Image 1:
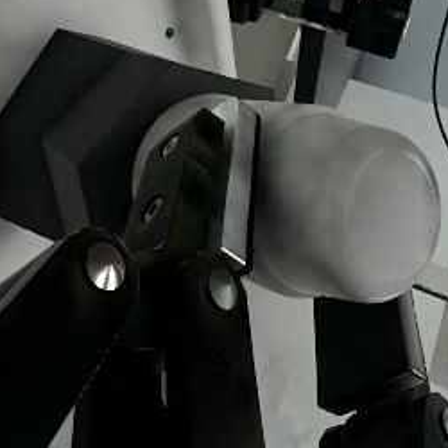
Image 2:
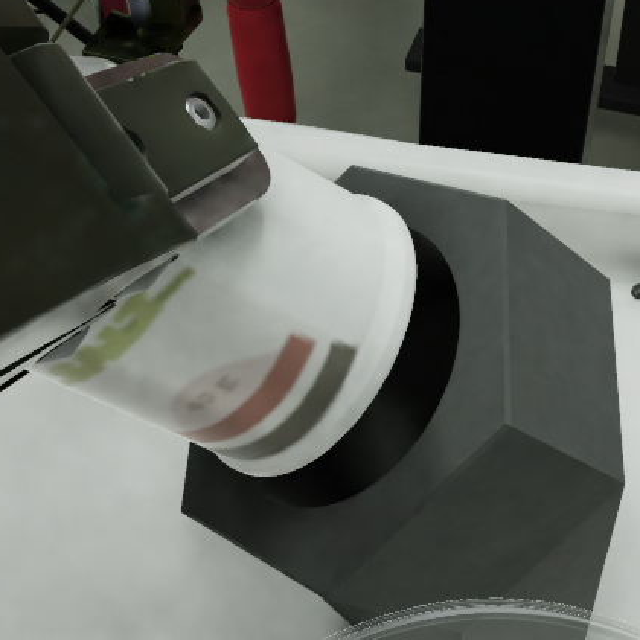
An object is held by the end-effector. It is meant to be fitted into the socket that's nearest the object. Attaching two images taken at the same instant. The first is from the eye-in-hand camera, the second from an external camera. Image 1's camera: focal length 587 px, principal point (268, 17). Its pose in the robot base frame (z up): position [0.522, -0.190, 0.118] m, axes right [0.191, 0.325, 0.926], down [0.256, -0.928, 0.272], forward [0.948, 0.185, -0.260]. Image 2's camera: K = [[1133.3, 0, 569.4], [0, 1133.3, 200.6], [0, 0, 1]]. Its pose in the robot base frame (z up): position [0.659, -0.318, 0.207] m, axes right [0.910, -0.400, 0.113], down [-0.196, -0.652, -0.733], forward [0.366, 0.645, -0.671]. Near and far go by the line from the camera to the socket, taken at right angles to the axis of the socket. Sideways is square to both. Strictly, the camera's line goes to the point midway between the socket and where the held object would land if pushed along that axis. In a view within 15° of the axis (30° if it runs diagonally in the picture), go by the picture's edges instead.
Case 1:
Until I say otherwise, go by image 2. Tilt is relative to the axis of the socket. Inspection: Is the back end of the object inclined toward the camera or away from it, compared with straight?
The back end is inclined 10° away from the camera.
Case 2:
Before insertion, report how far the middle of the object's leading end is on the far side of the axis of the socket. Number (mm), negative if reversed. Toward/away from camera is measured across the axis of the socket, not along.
+2.7
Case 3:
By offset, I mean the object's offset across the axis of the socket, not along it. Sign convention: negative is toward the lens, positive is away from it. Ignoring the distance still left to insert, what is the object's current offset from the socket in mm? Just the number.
2.7
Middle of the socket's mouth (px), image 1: (198, 183)
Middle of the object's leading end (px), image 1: (209, 176)
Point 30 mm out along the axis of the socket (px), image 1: (259, 217)
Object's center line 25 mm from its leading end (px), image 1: (257, 186)
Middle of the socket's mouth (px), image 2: (337, 357)
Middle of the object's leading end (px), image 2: (315, 334)
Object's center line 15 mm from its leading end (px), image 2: (234, 294)
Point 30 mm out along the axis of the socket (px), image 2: (187, 284)
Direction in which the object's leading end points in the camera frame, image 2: [0.63, 0.45, 0.63]
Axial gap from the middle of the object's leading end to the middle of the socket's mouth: 3.9 mm
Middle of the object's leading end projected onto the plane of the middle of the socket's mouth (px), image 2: (332, 342)
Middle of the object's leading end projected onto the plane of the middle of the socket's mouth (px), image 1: (202, 172)
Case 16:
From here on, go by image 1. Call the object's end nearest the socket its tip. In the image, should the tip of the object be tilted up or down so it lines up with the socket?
up
